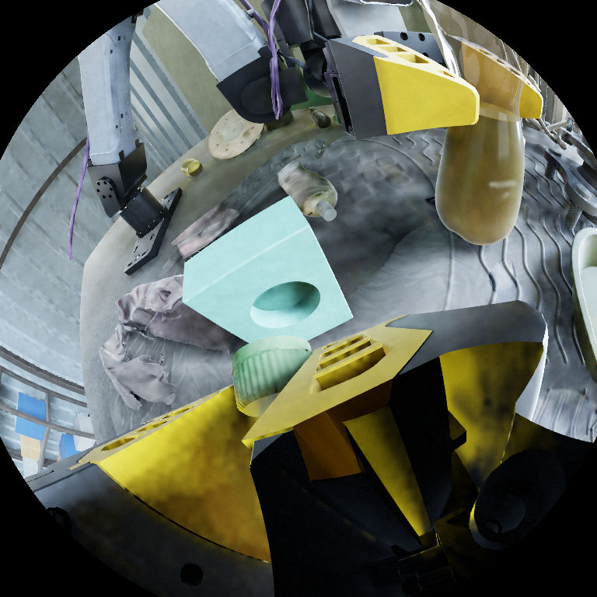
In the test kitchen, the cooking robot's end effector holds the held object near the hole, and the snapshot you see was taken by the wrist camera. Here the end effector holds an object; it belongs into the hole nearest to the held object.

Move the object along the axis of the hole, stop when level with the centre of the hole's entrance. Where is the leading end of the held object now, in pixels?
x=258, y=310
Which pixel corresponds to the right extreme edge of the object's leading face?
x=310, y=347
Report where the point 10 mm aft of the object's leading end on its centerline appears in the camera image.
x=278, y=385
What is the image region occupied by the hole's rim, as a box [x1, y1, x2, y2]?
[250, 281, 320, 328]
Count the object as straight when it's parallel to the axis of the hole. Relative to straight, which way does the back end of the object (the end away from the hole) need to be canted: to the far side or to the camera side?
Far side
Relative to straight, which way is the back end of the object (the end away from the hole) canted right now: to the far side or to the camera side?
Camera side
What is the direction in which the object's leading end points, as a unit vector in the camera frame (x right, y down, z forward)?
[-0.28, -0.71, 0.64]
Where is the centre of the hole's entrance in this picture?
x=286, y=307
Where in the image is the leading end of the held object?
x=271, y=359
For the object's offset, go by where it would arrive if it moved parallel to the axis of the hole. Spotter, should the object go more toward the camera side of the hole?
No
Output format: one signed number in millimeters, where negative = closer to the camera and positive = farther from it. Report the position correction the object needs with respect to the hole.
4
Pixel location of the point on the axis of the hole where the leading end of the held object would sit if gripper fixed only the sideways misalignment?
x=302, y=353
